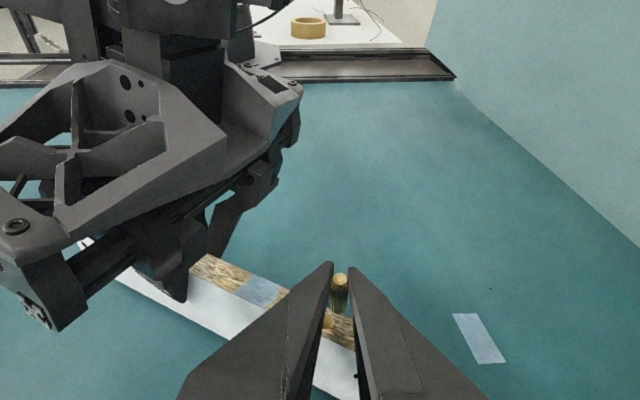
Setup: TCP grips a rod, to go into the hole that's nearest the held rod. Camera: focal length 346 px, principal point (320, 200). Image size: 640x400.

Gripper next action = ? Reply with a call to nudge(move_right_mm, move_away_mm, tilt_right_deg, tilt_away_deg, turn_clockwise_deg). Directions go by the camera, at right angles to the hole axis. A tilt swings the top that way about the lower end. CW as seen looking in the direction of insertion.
nudge(-5.4, -2.0, 1, 6, 0)
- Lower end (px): (338, 308)
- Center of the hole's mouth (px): (325, 321)
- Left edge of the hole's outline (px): (317, 320)
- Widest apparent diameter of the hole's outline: 17 px
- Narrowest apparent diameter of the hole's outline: 15 px
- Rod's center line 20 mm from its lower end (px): (339, 284)
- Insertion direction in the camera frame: [-0.03, 0.79, 0.61]
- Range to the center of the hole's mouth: 17.6 cm
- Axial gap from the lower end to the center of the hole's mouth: 8.7 mm
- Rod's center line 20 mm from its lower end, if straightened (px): (340, 280)
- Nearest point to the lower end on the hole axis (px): (326, 311)
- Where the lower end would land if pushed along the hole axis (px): (337, 319)
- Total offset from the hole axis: 5.8 mm
